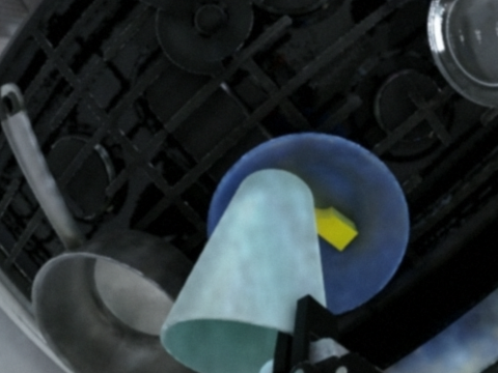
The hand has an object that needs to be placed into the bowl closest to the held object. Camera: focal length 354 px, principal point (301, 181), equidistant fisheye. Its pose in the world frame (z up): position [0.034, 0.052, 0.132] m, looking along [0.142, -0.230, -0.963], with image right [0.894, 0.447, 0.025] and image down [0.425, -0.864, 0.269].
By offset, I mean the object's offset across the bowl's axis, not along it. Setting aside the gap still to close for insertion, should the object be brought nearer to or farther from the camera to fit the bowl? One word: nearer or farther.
farther
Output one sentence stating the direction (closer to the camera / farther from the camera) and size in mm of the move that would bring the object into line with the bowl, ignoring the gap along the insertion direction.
Move it 38.8 mm farther from the camera.
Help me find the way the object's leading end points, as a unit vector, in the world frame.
[-0.08, 0.38, -0.92]
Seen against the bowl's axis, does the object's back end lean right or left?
Left
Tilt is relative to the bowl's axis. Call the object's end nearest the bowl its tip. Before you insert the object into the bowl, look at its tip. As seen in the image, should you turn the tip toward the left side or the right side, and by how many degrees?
The left side, 6 degrees
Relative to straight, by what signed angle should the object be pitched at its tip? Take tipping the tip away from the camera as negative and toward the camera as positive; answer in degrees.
-22°
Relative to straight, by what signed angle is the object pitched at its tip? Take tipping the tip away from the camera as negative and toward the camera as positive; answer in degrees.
+22°
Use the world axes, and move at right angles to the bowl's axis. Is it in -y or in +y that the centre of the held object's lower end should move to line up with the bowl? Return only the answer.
-y
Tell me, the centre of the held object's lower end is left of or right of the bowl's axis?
Left
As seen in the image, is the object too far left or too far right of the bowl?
Too far left
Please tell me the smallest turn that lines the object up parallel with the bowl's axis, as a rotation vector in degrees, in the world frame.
[-23, -5, 0]
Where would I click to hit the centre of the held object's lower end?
(275, 197)
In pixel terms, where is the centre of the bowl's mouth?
(309, 237)
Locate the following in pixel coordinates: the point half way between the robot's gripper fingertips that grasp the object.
(309, 312)
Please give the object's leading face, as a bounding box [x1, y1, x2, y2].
[239, 168, 312, 223]
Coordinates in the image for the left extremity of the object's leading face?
(240, 195)
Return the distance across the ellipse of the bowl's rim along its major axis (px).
197 px
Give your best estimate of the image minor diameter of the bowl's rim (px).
179 px
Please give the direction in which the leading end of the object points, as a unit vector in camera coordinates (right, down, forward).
[0.08, -0.61, 0.79]
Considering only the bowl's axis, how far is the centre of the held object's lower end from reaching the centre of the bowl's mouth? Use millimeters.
13.8 mm
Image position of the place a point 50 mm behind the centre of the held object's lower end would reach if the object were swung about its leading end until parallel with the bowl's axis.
(272, 223)
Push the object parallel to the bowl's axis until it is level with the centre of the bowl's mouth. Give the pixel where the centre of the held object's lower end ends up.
(276, 192)
